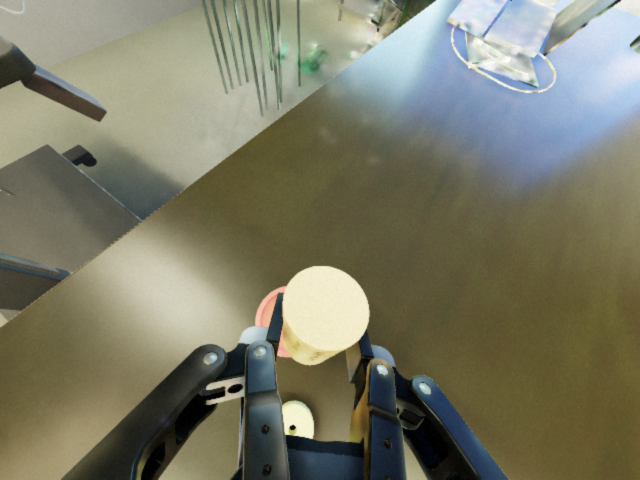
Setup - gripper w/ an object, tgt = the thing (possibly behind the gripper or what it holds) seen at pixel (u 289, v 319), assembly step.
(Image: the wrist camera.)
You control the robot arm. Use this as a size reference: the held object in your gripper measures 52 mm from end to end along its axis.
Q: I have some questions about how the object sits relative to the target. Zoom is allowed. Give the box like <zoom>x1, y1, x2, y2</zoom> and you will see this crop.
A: <zoom>210, 260, 390, 440</zoom>
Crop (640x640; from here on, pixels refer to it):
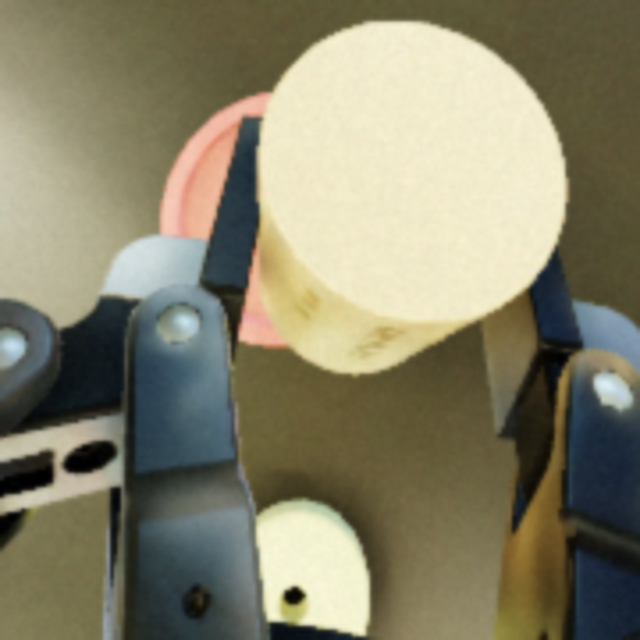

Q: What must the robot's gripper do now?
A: Tilt the object's tail end 7° left and 18° down in the image, pivoting on its bottom. Move the object 15.0 mm left and 11.3 mm up in the image. Then slide it straight in.
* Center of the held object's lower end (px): (353, 266)
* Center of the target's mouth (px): (283, 210)
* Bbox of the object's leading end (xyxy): [257, 173, 445, 374]
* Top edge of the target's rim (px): (288, 108)
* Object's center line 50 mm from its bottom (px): (414, 158)

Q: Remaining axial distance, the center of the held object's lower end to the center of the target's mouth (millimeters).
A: Unclear from nearly end-on: probably 11 to 31 mm. A look from the side would help.
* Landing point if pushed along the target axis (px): (348, 265)
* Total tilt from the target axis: 19°
